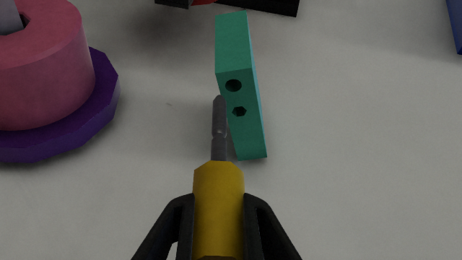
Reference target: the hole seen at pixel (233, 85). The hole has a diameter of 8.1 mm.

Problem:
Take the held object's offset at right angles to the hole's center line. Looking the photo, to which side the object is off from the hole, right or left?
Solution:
Left
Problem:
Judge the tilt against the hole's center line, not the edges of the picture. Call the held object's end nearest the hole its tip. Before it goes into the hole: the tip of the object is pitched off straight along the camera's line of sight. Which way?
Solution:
Away from the lens
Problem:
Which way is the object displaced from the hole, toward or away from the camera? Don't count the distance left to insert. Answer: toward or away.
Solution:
toward
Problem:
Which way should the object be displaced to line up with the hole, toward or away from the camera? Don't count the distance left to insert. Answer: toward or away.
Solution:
away
